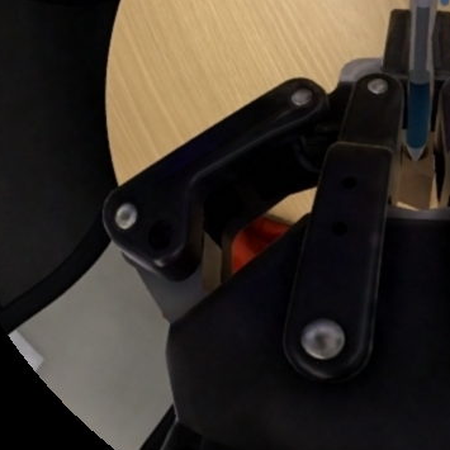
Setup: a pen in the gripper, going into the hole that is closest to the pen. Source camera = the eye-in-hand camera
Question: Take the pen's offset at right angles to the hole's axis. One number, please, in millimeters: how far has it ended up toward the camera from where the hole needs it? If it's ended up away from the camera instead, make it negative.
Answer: +7 mm
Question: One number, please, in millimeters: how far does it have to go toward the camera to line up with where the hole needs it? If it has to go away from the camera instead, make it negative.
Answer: -7 mm
